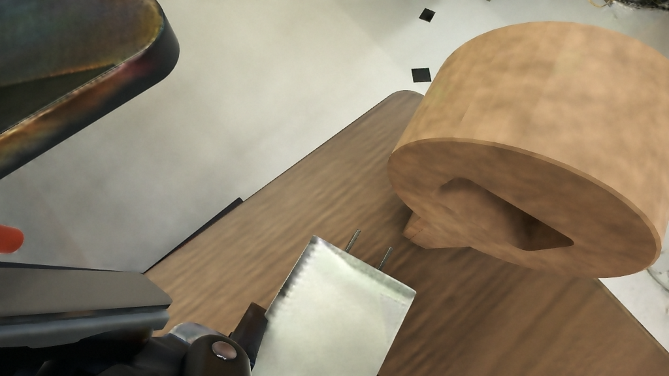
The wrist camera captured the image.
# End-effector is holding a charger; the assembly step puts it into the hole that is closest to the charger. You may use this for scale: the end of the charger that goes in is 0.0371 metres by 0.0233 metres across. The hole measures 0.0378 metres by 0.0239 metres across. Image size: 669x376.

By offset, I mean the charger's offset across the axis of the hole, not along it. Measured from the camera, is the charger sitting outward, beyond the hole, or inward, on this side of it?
Outward
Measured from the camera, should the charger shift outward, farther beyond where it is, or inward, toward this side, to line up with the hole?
Inward
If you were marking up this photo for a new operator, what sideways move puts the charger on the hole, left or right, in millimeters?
Right, 30.6 mm
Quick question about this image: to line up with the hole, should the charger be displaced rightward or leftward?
It should be displaced rightward.
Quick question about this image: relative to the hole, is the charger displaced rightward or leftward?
It's displaced leftward.
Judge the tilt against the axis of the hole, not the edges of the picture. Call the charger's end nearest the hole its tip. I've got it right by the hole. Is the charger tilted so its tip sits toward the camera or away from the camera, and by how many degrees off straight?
Tip toward the camera, 4°
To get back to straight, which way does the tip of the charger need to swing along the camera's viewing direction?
Away from the camera
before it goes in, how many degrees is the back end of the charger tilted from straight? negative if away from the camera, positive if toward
-4°
